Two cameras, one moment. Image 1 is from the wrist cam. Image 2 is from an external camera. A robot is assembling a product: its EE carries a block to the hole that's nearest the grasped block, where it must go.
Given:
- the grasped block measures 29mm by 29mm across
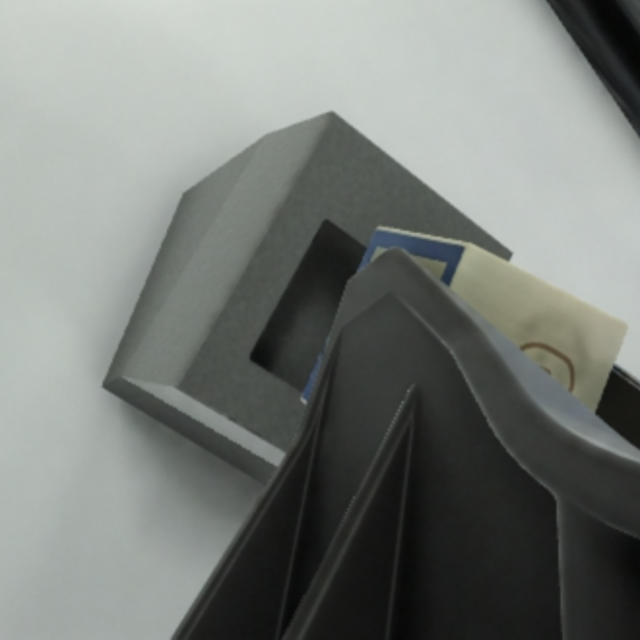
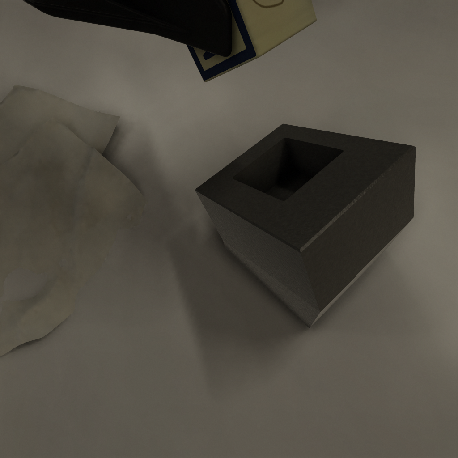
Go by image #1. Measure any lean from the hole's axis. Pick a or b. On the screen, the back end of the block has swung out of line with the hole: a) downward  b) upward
a
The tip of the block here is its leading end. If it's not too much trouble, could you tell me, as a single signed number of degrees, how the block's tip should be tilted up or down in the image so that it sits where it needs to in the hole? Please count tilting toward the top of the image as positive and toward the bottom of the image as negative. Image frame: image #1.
-9°
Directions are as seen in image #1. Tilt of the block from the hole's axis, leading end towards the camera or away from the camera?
Away
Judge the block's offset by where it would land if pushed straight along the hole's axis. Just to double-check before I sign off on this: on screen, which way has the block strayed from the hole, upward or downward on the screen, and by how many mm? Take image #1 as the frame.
Downward, 2.6 mm
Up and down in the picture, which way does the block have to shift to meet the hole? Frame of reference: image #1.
Up
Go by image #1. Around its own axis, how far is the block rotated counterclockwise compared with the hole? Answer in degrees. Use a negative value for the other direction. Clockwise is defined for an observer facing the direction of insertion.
9
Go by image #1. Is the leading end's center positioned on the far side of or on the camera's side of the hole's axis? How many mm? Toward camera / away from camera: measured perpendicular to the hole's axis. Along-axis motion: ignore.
Camera's side, 9.6 mm
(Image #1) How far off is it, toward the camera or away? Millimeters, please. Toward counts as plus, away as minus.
+9.6 mm
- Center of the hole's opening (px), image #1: [348, 326]
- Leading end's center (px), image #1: [413, 345]
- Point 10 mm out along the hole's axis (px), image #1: [375, 327]
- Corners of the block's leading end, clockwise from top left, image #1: [375, 224], [517, 295], [449, 460], [297, 400]
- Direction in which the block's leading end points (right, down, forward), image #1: [-0.43, -0.03, 0.90]
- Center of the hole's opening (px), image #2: [284, 165]
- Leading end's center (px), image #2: [257, 53]
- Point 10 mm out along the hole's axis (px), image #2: [277, 142]
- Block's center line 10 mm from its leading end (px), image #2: [245, 20]
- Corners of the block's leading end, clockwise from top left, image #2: [203, 83], [256, 51], [318, 20], [259, 57]
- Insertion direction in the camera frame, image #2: [0.36, 0.69, 0.62]
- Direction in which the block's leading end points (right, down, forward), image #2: [0.44, 0.77, 0.46]
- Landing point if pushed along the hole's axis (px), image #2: [285, 151]
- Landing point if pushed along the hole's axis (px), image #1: [304, 338]
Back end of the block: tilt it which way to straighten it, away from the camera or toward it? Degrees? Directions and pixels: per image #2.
Toward the camera, 10°
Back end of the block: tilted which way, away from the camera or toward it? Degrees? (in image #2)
Away from the camera, 10°
